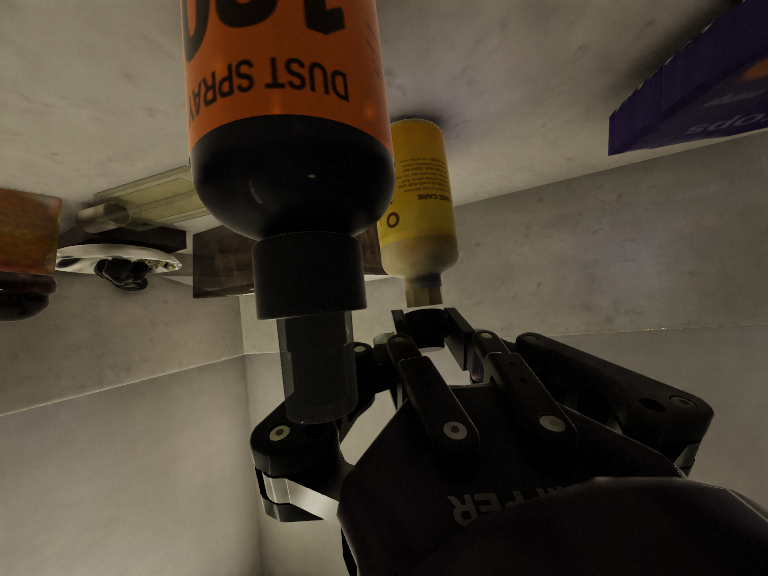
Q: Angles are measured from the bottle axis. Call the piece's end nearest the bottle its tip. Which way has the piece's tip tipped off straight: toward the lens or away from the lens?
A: Away from the lens, by 19°.
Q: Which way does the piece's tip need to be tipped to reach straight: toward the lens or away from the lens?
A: Toward the lens, by 19°.
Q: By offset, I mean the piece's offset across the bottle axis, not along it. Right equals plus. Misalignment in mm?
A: -2 mm
